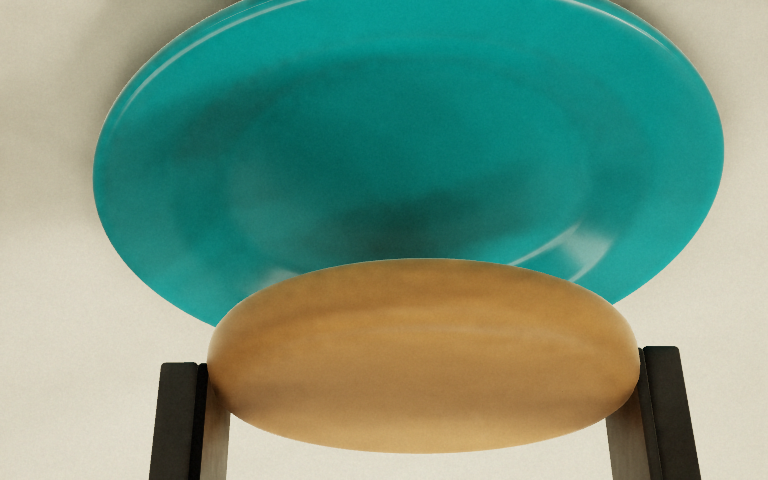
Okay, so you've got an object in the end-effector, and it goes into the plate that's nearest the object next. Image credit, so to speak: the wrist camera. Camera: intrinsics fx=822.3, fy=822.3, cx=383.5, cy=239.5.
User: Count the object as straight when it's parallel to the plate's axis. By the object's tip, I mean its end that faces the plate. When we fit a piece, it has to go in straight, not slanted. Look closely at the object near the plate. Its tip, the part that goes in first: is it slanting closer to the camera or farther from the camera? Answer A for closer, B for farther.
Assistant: A
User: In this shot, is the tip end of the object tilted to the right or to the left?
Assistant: It's tilted to the right.
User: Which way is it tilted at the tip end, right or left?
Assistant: right
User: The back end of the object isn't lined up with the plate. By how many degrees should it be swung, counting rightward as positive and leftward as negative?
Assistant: +3°
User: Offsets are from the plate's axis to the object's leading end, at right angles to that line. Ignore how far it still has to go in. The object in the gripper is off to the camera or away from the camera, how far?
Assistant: Away from the camera, 6 mm.
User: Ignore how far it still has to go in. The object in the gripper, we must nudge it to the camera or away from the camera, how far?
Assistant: To the camera, 6 mm.
